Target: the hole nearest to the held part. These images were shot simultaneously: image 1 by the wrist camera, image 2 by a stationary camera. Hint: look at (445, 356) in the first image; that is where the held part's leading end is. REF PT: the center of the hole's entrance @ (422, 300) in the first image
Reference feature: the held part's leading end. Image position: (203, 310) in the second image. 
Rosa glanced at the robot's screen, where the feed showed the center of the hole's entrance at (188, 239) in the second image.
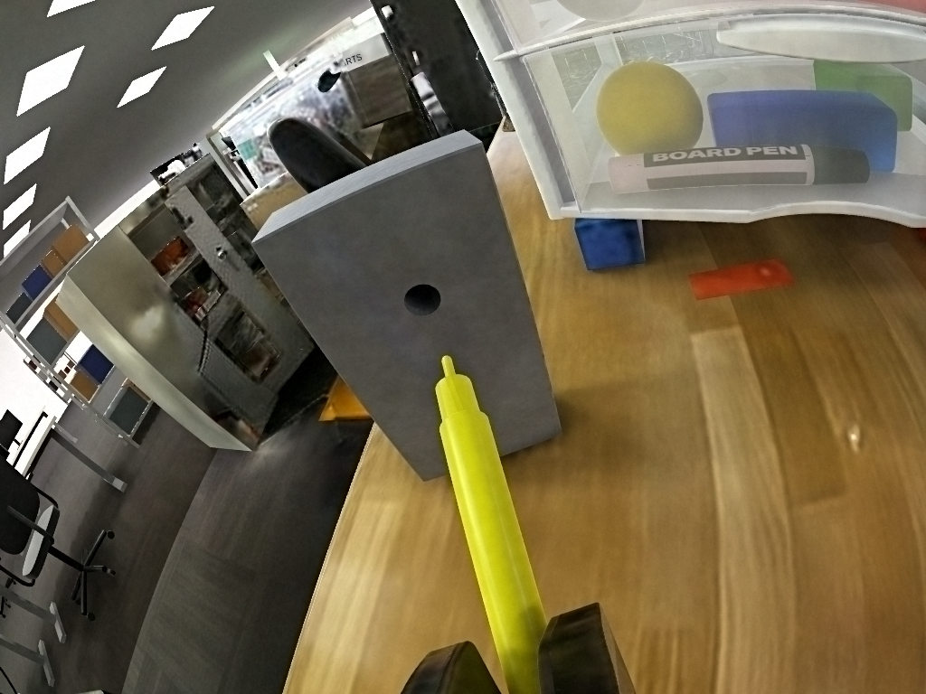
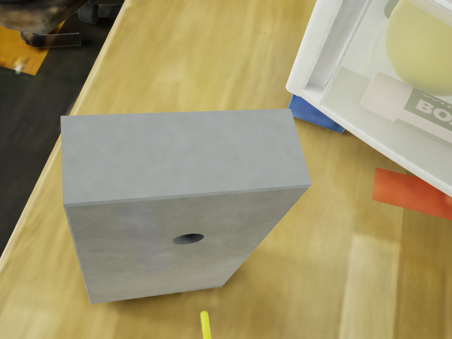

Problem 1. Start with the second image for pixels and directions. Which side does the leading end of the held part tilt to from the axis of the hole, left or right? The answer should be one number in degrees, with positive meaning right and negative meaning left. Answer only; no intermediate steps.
1

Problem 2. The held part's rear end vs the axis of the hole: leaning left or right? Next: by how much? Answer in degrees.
1° left

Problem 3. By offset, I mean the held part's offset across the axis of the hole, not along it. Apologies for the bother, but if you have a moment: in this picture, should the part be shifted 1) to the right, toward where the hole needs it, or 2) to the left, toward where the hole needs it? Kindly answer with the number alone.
2

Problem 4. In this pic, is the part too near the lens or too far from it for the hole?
Too far

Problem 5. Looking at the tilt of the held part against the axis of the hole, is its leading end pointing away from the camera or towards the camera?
towards

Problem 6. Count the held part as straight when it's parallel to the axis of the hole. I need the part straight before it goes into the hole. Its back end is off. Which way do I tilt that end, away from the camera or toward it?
Toward the camera.
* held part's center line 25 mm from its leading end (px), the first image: (468, 442)
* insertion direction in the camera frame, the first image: [-0.18, -0.61, 0.77]
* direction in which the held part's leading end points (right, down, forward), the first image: [-0.21, -0.69, 0.69]
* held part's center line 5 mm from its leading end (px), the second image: (205, 327)
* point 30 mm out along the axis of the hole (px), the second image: (201, 333)
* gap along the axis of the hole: 23 mm
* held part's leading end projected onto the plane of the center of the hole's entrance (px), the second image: (193, 241)
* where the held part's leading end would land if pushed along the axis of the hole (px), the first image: (434, 307)
